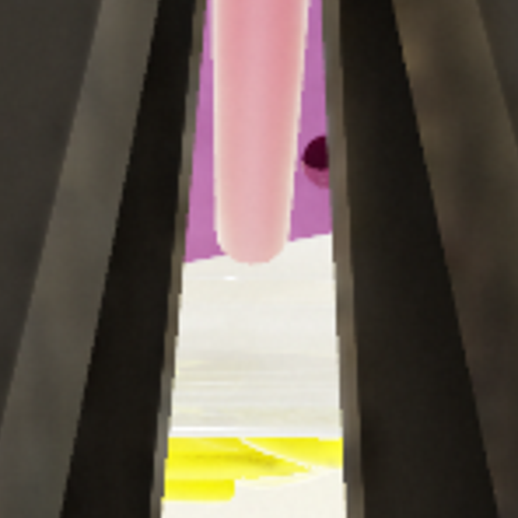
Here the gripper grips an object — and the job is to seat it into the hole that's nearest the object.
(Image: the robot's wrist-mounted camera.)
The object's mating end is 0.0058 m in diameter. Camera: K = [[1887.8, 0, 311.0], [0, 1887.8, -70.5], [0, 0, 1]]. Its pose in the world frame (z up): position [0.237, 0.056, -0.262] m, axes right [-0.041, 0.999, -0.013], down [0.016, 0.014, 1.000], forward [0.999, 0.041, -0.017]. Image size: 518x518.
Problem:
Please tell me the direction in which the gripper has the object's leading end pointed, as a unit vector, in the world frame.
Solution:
[0.84, 0.00, 0.54]
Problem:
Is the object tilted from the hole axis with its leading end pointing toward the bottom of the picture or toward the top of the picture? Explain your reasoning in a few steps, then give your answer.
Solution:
Leading end at (252, 236)
30 mm back along its center line: (259, 33)
If it were straight, that would be at (257, 309)
The difference has a component of 267.4 px toward the top of the picture
At about 16.42 px/mm, that's 267.4 / 16.42 = 16.3 mm
Its tail end leans asin(16.3 / 30) = 33° that way, so its leading end points toward the bottom of the picture
=> Down
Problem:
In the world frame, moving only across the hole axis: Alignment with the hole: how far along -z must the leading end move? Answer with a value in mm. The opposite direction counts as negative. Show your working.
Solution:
Move right ≈ 9.7 mm, along [0.00, 1.00, -0.01]
Move toward the bottom of the picture ≈ 2.5 mm, along [0.00, 0.01, 1.00]
z: 9.7 × -0.01 + 2.5 × 1.0 = 2.4 mm
=> -2.4
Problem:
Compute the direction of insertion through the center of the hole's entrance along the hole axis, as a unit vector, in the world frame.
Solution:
[1.00, 0.00, 0.00]
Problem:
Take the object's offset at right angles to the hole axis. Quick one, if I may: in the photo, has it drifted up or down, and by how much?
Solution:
Up, 2.5 mm
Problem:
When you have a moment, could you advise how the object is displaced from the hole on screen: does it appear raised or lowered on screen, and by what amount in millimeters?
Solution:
Raised, 2.5 mm
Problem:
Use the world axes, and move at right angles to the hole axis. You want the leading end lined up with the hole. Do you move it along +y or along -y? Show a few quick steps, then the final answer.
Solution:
Move right ≈ 9.7 mm, along [0.00, 1.00, -0.01]
Move toward the bottom of the picture ≈ 2.5 mm, along [0.00, 0.01, 1.00]
y: 9.7 × 1.0 + 2.5 × 0.01 = 9.7 mm
=> +y
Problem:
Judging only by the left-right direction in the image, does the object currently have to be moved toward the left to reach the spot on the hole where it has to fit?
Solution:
No
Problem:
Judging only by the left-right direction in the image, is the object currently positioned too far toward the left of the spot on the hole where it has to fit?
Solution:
Yes
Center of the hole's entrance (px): (329, 161)
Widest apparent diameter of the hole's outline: 56 px
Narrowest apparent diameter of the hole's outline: 54 px
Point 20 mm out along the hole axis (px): (339, 181)
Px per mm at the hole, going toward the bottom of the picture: 8.6
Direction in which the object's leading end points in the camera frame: [-0.04, 0.56, 0.83]
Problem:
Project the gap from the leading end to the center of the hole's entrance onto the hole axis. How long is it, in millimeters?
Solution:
Can't tell exactly when looking along the axis: roughly 59 to 83 mm. A side view would help.
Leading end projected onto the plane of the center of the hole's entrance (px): (245, 140)
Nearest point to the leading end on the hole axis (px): (380, 268)
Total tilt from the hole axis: 33 deg
